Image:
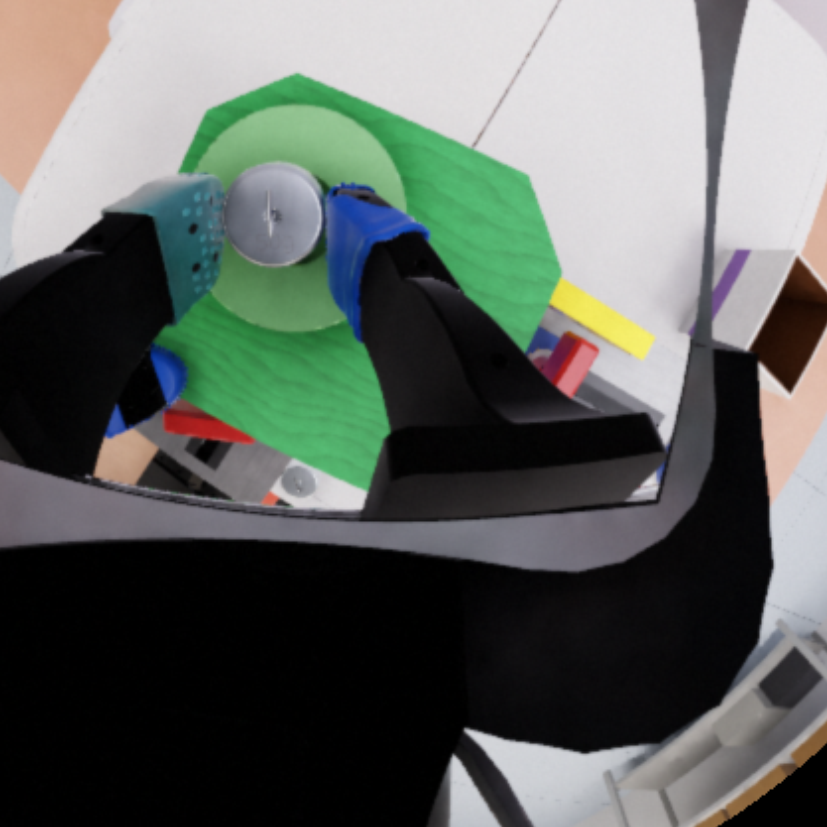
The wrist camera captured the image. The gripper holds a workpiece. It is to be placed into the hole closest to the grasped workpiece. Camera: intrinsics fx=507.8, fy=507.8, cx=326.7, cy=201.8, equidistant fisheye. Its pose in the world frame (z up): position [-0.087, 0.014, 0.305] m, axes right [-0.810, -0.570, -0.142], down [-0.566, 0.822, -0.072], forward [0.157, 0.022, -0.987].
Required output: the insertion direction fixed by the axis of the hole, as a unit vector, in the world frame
[0.00, 0.00, -1.00]
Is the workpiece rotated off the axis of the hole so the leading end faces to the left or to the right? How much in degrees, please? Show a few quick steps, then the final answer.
Leading end at [279, 208]
20 mm back along its center line: [269, 220]
If it were straight, that would be at [258, 203]
The difference has a component of 11.1 px to the right
At about 4.36 px/mm, that's 11.1 / 4.36 = 2.5 mm
Its tail end leans asin(2.5 / 20) = 7° that way, so its leading end points to the left
=> left, 7 deg
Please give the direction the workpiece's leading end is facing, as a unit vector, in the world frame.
[0.21, -0.07, -0.98]
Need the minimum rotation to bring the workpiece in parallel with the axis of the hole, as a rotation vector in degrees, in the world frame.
[4, 12, 0]
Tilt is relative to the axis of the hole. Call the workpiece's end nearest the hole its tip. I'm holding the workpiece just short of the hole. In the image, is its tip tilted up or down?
Up
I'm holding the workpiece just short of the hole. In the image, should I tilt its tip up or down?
Down
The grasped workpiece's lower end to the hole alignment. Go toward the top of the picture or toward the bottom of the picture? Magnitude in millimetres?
down, 1.4 mm
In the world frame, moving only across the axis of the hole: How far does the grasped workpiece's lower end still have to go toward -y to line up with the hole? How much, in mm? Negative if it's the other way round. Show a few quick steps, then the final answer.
Move to the right ≈ -0.8 mm, along [-0.82, -0.58, 0.00]
Move toward the bottom of the picture ≈ 1.4 mm, along [-0.58, 0.82, 0.00]
y: -0.8 × -0.58 + 1.4 × 0.82 = 1.6 mm
=> -1.6
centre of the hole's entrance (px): [289, 217]
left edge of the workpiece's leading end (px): [232, 210]
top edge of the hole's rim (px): [290, 167]
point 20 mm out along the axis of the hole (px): [273, 213]
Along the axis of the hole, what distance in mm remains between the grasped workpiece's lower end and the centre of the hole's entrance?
Unclear when looking along the axis: roughly 9 to 25 mm. A look from the side would settle it.
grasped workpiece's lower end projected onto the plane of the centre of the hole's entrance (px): [292, 212]
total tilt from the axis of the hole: 13 deg
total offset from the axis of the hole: 1.6 mm
